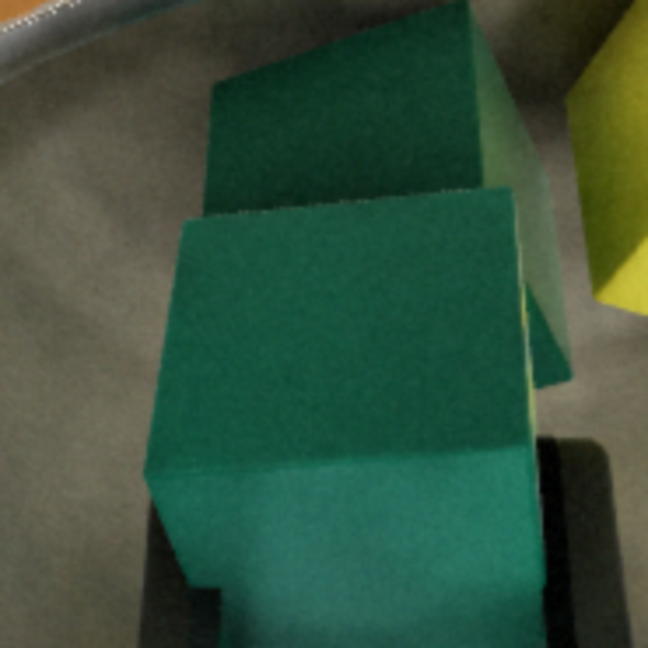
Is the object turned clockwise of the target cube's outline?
Yes.

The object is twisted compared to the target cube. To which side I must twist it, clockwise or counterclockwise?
Counterclockwise

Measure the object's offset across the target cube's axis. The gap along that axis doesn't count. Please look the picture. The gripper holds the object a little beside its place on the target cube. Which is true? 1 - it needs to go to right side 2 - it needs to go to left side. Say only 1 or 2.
1

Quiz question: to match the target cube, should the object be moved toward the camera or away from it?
Away from it

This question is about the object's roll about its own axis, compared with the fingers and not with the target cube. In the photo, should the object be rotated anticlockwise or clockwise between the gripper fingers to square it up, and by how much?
It should be rotated 7° clockwise between the fingers.

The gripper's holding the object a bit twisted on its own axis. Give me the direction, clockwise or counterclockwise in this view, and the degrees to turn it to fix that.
Clockwise, 7°

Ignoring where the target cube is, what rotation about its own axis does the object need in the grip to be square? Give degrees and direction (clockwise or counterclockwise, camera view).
7° clockwise

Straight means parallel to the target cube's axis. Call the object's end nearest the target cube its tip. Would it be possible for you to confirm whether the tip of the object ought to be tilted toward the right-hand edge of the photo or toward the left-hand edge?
It ought to be tilted toward the left-hand edge.

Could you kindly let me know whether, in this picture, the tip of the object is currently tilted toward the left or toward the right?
The tip is tilted toward the right.

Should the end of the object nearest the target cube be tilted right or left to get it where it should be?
left

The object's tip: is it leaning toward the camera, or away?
away
